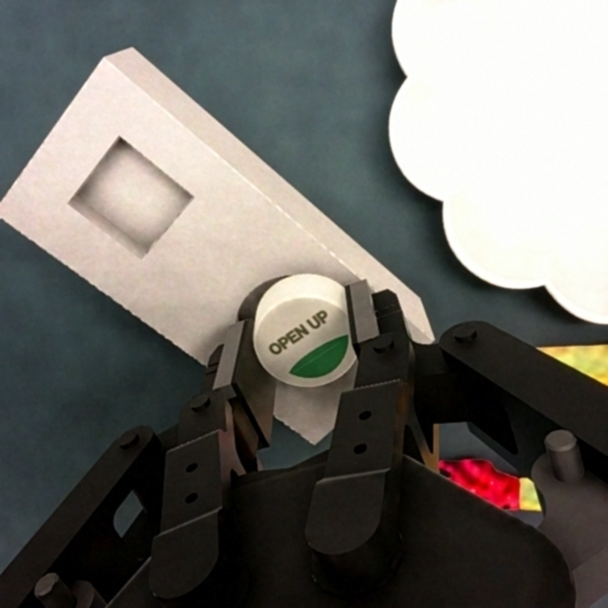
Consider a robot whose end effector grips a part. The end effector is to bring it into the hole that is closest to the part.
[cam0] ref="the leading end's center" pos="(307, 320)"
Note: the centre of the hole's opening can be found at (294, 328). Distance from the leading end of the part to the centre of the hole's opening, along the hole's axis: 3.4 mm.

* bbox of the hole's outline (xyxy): [235, 275, 352, 378]
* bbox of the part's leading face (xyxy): [256, 273, 358, 364]
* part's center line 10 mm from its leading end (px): (306, 336)
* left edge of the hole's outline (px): (235, 327)
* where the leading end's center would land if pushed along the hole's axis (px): (307, 315)
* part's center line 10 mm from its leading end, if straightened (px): (307, 336)
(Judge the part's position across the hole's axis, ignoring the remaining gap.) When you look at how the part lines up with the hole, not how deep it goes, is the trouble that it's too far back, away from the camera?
No
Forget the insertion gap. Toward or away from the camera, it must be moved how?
Away from the camera
